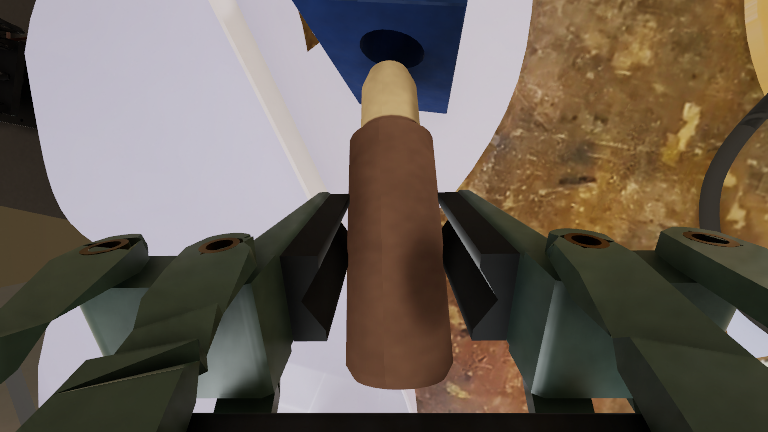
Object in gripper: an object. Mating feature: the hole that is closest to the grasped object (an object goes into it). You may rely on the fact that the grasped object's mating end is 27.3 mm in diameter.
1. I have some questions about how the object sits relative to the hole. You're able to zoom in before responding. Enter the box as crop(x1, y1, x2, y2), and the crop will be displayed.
crop(150, 0, 550, 400)
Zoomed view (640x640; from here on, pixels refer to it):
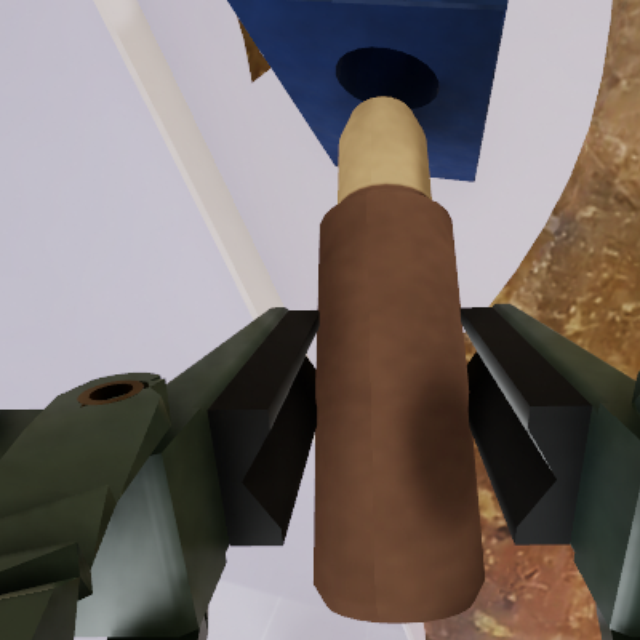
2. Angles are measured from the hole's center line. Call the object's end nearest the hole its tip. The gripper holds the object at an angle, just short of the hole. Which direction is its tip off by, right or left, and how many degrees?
Left, 10 degrees
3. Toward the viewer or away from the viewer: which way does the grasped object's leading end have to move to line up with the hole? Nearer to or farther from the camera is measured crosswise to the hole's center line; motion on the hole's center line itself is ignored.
toward
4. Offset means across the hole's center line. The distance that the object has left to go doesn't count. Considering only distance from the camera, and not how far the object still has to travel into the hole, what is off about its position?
It is too far from the camera
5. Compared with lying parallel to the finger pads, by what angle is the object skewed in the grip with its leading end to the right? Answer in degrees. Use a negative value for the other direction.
-1
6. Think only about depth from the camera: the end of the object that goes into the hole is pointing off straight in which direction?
Away from the camera
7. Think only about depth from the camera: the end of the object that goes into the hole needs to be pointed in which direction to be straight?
Toward the camera
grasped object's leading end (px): (381, 120)
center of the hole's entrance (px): (387, 82)
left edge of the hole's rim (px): (334, 71)
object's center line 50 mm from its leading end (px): (387, 285)
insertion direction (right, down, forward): [0.17, -0.98, -0.05]
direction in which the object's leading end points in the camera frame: [-0.03, -0.96, 0.27]
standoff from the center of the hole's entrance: 9 mm
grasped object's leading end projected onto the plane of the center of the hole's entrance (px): (386, 89)
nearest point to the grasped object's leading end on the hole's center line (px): (381, 114)
